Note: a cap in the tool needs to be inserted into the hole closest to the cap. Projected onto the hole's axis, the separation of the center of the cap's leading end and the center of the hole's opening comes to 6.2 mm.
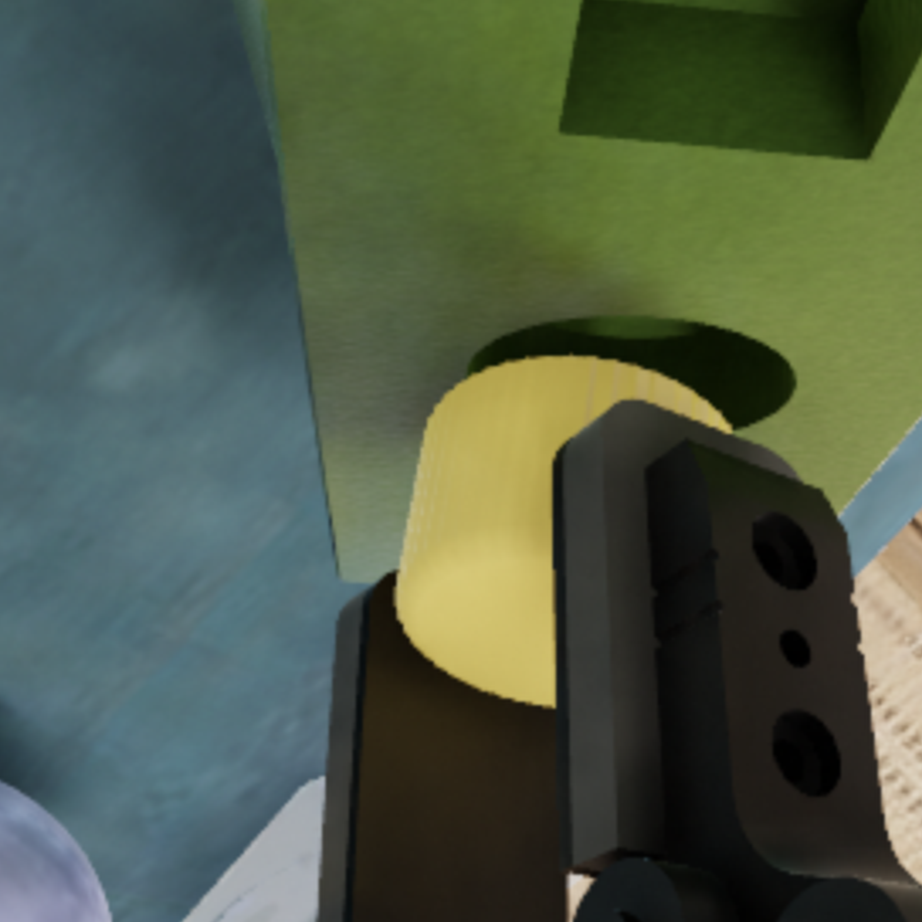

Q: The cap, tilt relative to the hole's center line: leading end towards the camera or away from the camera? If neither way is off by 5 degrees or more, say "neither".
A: Away

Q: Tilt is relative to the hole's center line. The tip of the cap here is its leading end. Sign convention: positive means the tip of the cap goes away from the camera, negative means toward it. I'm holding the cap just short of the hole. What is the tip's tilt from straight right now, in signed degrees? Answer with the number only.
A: 17

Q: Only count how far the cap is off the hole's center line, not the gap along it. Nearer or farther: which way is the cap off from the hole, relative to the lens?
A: Farther

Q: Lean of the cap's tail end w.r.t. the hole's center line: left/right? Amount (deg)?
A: 3 degrees left

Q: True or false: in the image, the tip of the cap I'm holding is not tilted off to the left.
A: True
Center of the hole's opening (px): [631, 385]
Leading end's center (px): [583, 457]
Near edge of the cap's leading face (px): [587, 353]
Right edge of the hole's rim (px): [795, 389]
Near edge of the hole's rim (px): [635, 315]
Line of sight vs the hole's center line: 67 degrees
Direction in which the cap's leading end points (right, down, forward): [0.09, -0.65, 0.75]
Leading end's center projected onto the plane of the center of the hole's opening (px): [585, 396]
